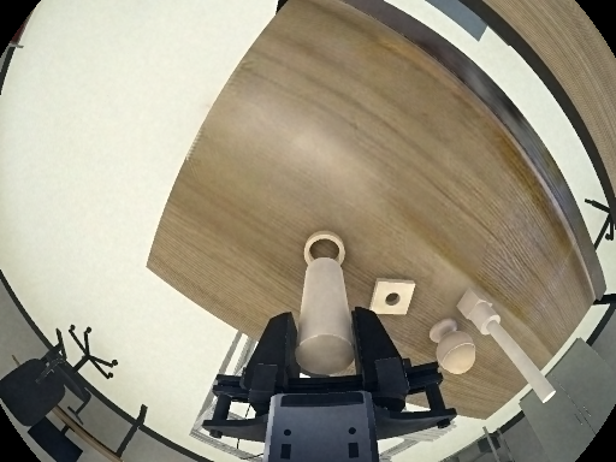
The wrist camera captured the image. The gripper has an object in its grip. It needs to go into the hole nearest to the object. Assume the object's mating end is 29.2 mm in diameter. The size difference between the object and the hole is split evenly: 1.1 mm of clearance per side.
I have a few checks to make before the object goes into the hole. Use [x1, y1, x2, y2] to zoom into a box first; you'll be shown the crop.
[220, 160, 420, 360]
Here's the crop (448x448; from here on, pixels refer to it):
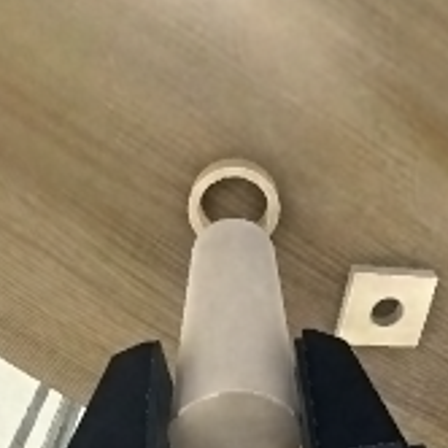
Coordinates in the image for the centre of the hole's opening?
[233, 211]
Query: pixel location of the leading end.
[233, 255]
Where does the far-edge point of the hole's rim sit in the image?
[233, 244]
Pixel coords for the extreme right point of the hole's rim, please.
[270, 211]
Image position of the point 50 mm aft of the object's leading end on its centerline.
[235, 336]
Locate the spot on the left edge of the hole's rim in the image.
[197, 211]
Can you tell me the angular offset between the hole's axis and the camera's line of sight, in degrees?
21.7°
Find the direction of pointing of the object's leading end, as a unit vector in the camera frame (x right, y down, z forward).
[0.05, -0.28, 0.96]
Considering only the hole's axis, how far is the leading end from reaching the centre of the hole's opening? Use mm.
Can't tell exactly from this far: about 31 to 56 mm. A closer look would settle it.
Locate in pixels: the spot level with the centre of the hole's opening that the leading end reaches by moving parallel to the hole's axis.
[233, 203]
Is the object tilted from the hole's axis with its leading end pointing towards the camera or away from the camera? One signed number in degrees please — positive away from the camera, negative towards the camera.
-0.3
